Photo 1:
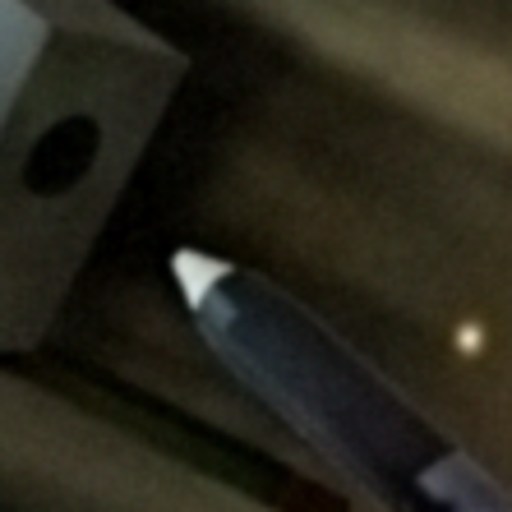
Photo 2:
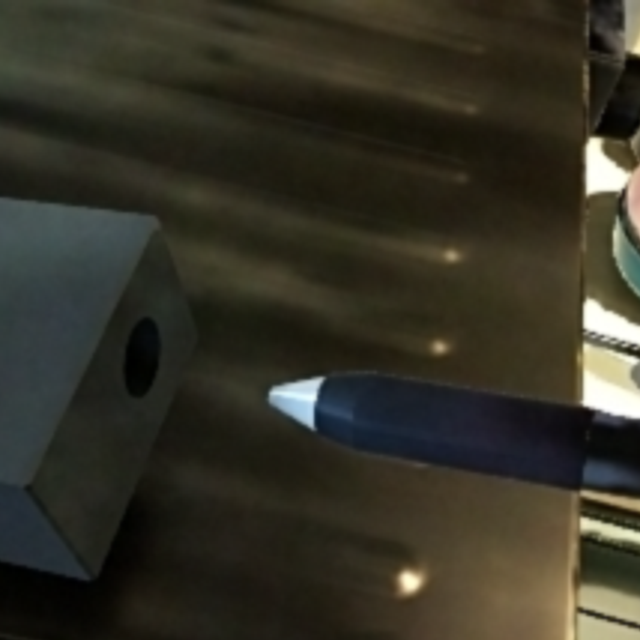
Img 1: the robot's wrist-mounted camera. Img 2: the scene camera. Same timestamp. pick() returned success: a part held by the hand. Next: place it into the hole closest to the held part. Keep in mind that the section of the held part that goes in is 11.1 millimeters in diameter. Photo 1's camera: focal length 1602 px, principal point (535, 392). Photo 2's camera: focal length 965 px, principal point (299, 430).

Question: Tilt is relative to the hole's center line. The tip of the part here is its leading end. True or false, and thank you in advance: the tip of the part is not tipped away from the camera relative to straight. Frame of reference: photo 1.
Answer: False

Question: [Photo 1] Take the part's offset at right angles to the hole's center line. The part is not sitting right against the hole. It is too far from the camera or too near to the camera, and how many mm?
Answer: Too far from the camera, by 2.2 mm.

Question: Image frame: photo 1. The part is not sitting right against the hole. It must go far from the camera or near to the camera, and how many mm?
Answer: Near to the camera, by 2.2 mm.

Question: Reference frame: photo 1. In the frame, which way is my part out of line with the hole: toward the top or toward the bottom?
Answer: bottom

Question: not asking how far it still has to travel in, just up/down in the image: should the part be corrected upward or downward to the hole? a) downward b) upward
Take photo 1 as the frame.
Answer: b

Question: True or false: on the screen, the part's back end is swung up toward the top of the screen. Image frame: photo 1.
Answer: False

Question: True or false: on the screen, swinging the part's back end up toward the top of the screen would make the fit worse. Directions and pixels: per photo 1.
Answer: False
